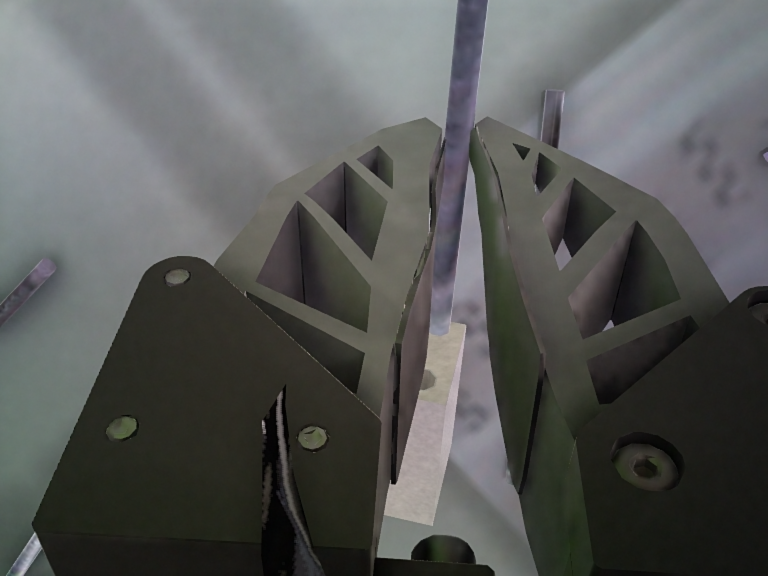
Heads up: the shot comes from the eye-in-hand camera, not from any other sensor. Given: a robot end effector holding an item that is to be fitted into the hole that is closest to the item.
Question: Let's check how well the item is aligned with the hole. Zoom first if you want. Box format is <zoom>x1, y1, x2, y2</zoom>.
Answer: <zoom>300, 180, 570, 450</zoom>
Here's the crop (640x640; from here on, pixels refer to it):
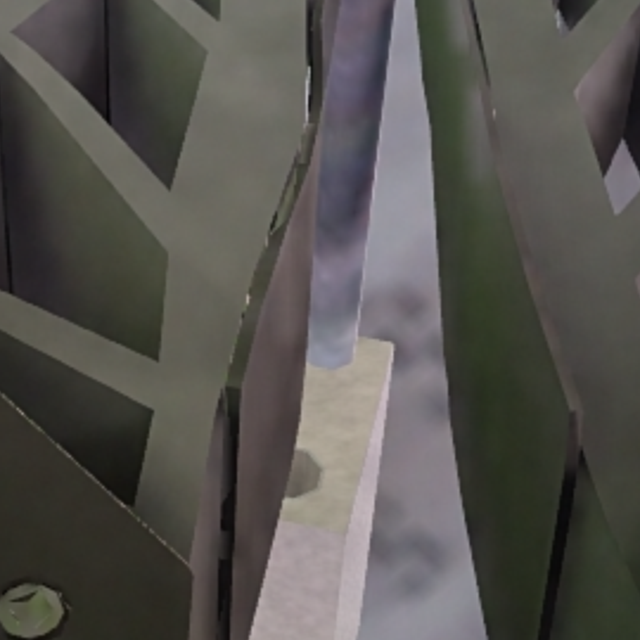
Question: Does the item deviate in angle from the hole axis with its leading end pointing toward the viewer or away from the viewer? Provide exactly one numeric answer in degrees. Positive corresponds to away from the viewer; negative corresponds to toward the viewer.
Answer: -3
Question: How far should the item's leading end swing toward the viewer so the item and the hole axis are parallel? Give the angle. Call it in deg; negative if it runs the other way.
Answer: -3
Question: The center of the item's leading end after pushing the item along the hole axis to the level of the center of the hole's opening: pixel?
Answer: (313, 497)
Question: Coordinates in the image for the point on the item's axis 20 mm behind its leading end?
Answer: (348, 153)
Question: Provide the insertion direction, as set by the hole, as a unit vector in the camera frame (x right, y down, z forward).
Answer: [-0.03, 0.76, 0.65]
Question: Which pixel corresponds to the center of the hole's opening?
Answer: (287, 472)
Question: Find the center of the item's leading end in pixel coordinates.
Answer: (327, 351)
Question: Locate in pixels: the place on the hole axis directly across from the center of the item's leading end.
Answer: (299, 326)
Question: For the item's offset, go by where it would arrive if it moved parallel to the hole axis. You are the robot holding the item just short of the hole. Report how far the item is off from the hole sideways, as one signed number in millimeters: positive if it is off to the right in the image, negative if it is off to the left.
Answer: +2.6 mm
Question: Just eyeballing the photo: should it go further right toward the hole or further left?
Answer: It should go further left.
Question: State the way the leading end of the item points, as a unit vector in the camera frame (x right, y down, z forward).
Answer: [-0.04, 0.79, 0.61]
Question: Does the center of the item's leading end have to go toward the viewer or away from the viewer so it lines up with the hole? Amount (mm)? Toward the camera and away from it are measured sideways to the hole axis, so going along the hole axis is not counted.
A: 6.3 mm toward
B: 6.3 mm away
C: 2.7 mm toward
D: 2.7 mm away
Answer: D
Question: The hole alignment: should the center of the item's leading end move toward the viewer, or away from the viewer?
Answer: away
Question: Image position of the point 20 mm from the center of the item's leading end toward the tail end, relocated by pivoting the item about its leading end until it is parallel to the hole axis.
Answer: (345, 162)
